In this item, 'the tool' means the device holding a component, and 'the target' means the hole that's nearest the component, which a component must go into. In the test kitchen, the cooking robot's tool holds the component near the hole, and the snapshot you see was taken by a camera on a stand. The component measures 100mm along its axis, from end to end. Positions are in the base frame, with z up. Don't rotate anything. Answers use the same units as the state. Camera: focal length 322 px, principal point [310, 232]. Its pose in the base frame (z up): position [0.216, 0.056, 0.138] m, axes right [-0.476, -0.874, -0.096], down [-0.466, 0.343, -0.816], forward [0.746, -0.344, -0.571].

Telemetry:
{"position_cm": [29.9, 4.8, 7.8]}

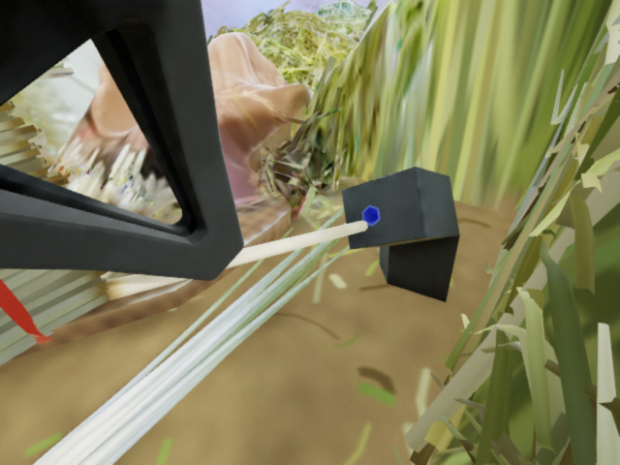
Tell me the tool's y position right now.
4.8 cm

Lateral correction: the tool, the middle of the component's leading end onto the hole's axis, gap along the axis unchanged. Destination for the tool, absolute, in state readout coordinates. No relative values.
[30.0, 4.6, 8.2]

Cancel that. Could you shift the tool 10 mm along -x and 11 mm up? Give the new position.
[28.9, 4.8, 8.9]
